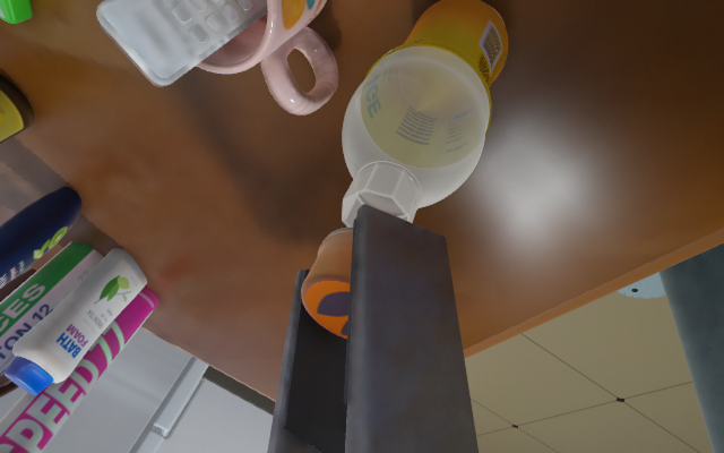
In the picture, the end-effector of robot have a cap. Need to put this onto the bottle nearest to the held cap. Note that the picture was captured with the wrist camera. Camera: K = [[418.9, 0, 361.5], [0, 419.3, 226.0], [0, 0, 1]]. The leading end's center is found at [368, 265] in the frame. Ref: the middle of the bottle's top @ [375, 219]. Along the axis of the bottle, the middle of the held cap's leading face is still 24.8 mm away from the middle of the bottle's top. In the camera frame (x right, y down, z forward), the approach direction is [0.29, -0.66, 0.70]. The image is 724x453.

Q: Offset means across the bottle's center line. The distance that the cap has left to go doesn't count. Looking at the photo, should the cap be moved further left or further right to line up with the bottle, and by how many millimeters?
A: Further left, 3.8 mm
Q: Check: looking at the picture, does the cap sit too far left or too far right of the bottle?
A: Too far right
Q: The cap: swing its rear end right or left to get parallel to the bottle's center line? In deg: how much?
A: Right, 3°
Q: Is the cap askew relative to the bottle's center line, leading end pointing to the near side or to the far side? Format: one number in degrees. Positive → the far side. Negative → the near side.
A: 0
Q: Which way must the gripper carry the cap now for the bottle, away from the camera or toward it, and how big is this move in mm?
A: Away from the camera, 3.2 mm.
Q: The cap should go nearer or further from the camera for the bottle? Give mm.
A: Further, 3.2 mm.
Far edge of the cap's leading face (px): [356, 293]
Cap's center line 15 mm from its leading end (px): [352, 299]
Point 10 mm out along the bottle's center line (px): [367, 237]
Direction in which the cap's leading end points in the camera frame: [0.33, -0.64, 0.70]
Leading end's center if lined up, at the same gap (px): [355, 266]
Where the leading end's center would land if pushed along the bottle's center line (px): [387, 217]
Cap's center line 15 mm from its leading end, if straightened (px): [354, 301]
